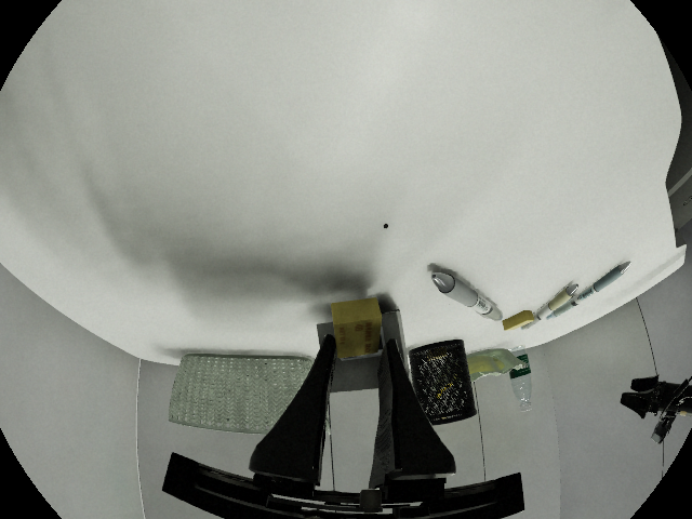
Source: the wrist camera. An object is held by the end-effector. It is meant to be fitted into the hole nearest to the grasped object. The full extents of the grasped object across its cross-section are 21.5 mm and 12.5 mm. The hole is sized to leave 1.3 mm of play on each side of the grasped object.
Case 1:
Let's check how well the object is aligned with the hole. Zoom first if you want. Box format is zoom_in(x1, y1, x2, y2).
zoom_in(290, 290, 420, 420)
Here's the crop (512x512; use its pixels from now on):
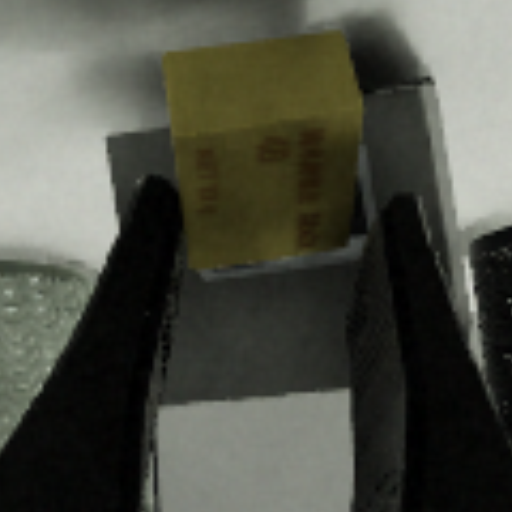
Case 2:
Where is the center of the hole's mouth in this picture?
(281, 213)
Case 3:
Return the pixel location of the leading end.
(262, 223)
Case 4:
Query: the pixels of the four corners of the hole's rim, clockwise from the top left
(194, 174), (355, 149), (371, 252), (210, 273)
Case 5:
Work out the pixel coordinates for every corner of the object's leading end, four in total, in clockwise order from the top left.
(179, 196), (331, 174), (350, 250), (190, 274)
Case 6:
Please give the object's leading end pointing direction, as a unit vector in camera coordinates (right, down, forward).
[0.03, 0.75, 0.66]
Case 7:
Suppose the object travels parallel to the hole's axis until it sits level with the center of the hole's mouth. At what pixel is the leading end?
(277, 214)
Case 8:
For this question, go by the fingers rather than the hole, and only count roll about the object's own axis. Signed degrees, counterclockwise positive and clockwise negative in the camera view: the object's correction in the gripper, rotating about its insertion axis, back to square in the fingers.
-12°
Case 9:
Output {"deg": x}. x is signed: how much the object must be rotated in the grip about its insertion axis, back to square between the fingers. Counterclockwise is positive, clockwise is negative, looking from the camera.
{"deg": -12}
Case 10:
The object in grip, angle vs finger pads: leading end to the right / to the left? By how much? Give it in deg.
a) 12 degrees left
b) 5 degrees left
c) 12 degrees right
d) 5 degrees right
d
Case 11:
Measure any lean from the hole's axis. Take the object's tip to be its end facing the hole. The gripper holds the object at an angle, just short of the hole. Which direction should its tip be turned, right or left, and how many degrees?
Right, 9 degrees
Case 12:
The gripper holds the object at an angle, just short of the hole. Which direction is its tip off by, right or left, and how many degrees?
Left, 9 degrees
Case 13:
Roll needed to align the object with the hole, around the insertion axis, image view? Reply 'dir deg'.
cw 5
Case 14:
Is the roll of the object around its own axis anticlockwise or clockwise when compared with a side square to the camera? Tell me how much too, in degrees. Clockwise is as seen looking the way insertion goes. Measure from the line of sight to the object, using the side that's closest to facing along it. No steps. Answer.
9 degrees anticlockwise
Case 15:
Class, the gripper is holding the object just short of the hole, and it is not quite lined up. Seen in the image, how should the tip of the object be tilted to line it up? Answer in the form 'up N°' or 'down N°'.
up 37°
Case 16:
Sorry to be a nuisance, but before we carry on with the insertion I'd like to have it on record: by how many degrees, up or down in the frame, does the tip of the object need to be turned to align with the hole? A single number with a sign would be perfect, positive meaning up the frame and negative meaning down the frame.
+37°
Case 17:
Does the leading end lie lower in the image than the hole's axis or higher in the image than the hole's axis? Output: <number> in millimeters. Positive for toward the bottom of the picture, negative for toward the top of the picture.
0.2
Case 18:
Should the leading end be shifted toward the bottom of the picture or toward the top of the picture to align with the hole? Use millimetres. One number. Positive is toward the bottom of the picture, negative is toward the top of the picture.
-0.2
